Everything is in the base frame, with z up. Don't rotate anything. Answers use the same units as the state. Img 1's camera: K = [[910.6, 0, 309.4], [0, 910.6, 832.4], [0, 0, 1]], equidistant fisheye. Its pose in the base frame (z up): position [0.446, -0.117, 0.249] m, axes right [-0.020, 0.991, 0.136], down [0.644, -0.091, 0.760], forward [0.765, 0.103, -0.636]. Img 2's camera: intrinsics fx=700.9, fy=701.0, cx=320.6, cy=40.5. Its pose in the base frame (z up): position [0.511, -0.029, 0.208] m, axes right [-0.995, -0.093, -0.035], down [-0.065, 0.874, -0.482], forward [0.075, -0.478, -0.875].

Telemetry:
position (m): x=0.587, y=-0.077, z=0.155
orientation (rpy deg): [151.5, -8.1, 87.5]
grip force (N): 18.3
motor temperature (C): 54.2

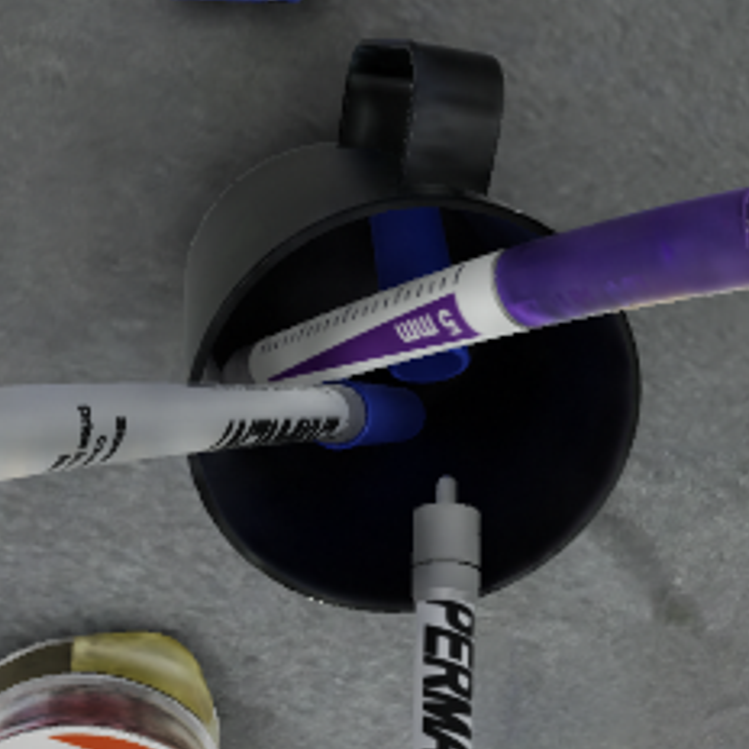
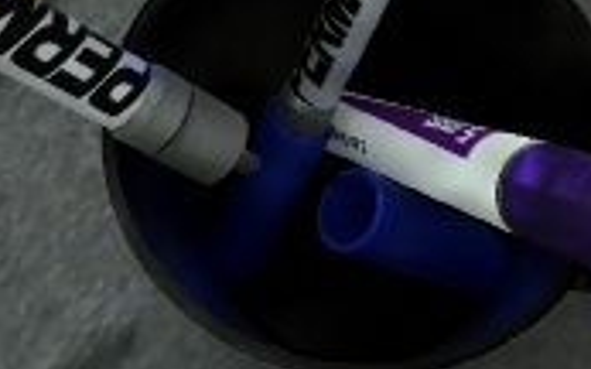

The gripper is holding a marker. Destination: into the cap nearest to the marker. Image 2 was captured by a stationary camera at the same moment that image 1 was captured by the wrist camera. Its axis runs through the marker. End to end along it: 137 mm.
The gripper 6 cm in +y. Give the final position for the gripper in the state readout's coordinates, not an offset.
x=0.587, y=-0.017, z=0.155

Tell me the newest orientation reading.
[151.5, -8.1, 87.5]
